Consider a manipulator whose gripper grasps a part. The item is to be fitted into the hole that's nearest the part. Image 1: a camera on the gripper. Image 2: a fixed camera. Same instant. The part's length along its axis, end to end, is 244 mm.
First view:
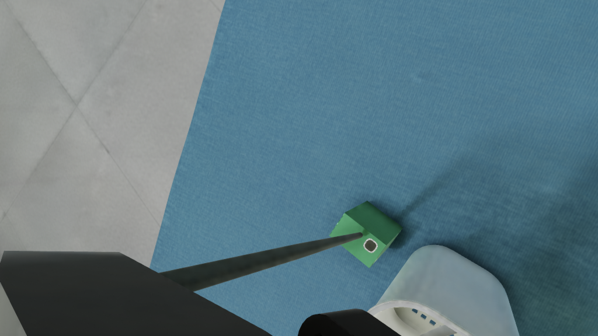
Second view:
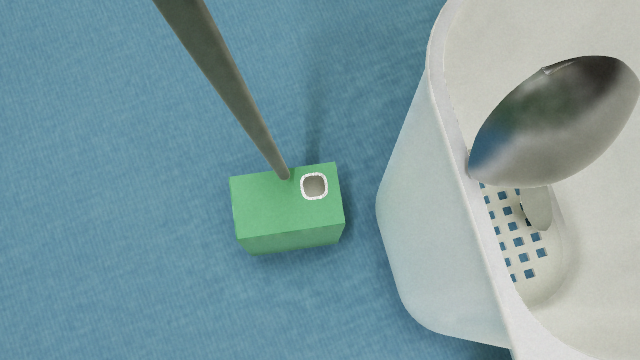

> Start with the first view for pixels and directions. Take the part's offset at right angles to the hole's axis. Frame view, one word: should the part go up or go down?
down
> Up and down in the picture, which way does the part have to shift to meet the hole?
Down
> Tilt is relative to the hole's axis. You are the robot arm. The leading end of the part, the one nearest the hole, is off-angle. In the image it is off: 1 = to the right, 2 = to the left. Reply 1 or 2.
1
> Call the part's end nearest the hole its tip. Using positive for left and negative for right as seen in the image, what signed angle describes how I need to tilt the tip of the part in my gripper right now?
3°
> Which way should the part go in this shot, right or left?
It should go right.
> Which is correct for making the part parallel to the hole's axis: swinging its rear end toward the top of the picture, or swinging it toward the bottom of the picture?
down
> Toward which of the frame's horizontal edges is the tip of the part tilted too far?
Toward the bottom edge
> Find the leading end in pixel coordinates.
(360, 234)
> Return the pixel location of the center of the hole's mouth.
(370, 245)
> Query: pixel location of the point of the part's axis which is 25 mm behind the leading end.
(345, 239)
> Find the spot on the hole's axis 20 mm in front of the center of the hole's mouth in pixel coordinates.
(361, 254)
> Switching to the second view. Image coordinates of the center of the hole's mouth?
(314, 186)
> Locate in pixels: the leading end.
(284, 175)
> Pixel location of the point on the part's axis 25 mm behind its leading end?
(268, 147)
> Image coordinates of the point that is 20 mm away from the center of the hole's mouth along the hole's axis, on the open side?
(314, 170)
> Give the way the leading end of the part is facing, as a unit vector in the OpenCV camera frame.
[0.11, 0.26, 0.96]
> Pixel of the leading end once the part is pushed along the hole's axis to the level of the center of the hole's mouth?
(285, 179)
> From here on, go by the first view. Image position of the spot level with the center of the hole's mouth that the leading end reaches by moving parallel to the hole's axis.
(362, 233)
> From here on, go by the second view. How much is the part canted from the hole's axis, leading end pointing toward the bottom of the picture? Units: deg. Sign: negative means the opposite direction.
3
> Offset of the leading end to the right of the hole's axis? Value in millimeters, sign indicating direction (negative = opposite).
-8
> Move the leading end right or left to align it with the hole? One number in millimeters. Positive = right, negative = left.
8
